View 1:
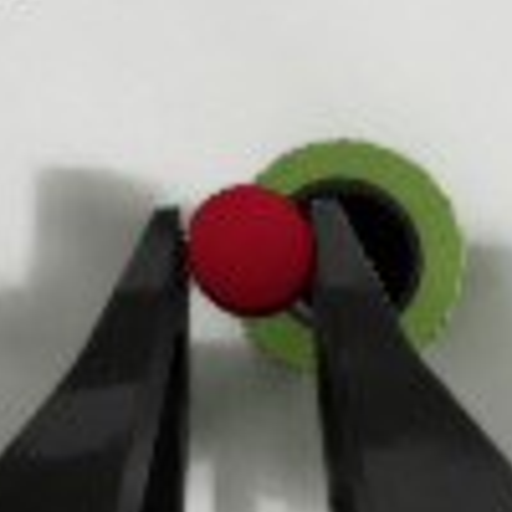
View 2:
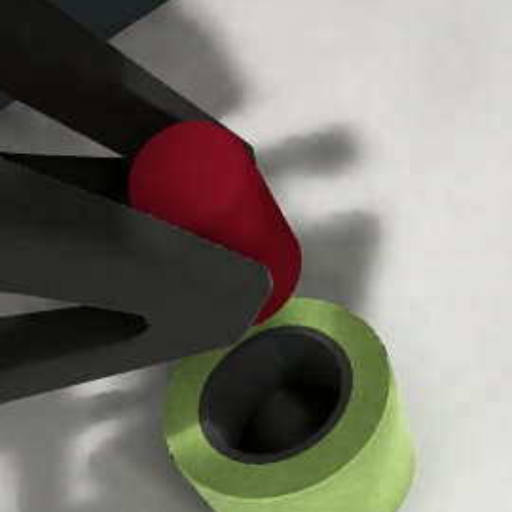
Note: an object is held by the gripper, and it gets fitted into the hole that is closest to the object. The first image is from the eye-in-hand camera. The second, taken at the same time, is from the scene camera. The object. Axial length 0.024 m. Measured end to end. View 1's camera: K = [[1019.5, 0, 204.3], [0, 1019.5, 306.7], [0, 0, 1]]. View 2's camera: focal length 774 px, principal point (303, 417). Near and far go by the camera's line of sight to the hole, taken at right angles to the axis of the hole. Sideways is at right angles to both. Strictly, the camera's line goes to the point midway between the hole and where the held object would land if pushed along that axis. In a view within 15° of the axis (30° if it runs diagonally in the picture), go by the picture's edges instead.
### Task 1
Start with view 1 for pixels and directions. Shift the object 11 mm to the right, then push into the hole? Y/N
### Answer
No. Tilt the object's rear end 14 degrees to the left, pivoting on its leading end. Then make that move, and push it straight in.
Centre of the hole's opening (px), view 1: (339, 259)
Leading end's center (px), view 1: (249, 254)
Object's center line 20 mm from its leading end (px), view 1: (261, 252)
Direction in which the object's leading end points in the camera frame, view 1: [-0.02, -0.04, 1.00]
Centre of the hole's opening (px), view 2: (272, 390)
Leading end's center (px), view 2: (243, 273)
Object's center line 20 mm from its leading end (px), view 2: (190, 197)
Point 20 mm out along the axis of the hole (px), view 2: (228, 308)
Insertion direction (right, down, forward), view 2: [0.25, 0.50, 0.83]
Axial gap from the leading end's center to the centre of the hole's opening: 14 mm
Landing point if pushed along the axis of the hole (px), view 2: (272, 332)
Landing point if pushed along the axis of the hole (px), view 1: (266, 257)
